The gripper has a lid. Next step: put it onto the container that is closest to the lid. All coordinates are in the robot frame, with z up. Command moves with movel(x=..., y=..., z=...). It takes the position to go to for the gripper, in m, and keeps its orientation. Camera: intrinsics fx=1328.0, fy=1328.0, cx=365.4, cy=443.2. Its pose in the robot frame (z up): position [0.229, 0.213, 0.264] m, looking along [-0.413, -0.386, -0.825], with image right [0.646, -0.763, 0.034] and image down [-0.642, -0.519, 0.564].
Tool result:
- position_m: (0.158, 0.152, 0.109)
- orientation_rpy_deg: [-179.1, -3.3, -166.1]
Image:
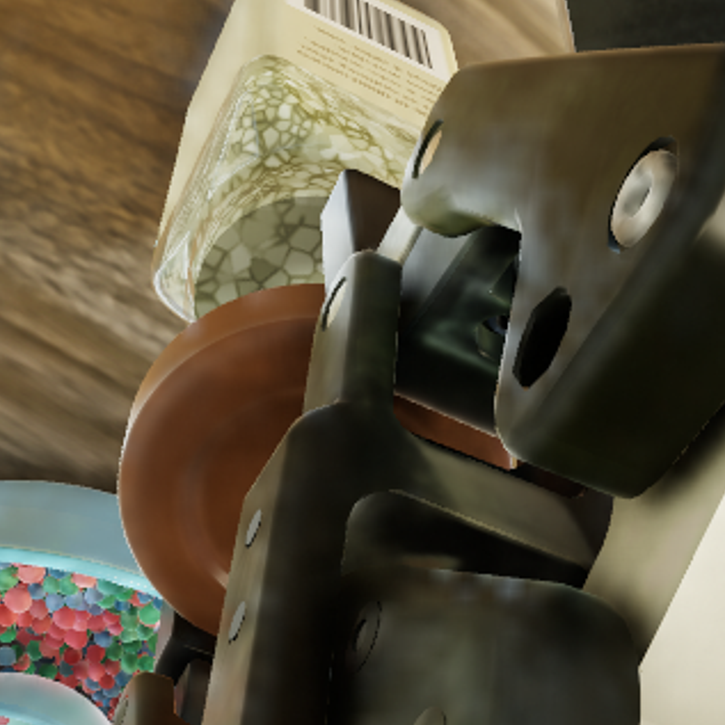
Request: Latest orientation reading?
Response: [-179.1, -3.3, -166.1]
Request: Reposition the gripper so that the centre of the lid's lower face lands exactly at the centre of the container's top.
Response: movel(x=0.160, y=0.153, z=0.078)
